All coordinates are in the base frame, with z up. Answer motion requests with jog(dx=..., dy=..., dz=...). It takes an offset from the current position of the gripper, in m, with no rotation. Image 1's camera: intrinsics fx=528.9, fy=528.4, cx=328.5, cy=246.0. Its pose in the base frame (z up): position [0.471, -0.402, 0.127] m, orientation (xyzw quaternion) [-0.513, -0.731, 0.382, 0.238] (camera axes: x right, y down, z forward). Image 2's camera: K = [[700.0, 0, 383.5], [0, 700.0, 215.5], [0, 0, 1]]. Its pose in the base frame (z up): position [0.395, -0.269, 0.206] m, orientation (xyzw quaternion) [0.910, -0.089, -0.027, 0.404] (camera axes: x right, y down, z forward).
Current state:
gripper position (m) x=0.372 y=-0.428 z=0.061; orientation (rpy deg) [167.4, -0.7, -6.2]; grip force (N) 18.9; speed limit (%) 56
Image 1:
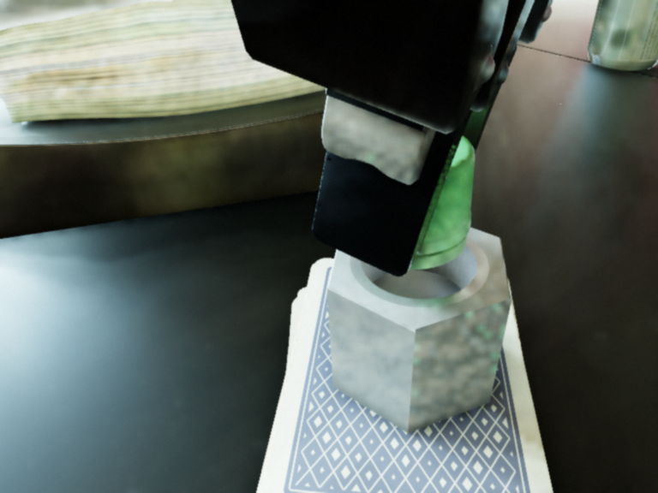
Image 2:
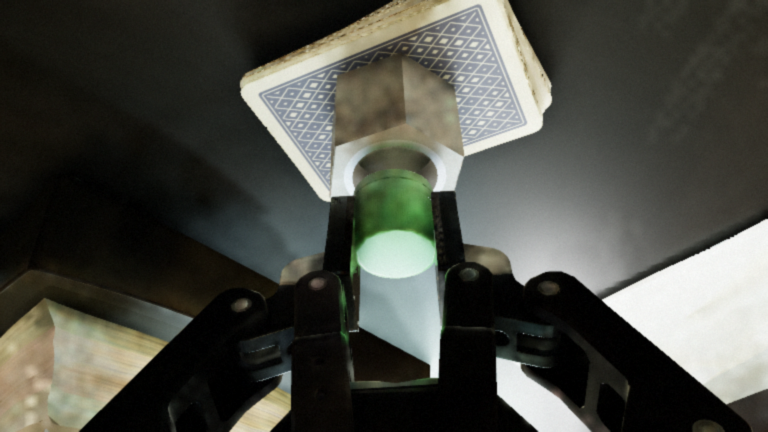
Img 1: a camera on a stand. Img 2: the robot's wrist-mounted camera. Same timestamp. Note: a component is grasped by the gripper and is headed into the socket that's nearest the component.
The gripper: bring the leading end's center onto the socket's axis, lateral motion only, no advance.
jog(dx=0.001, dy=0.002, dz=0.000)
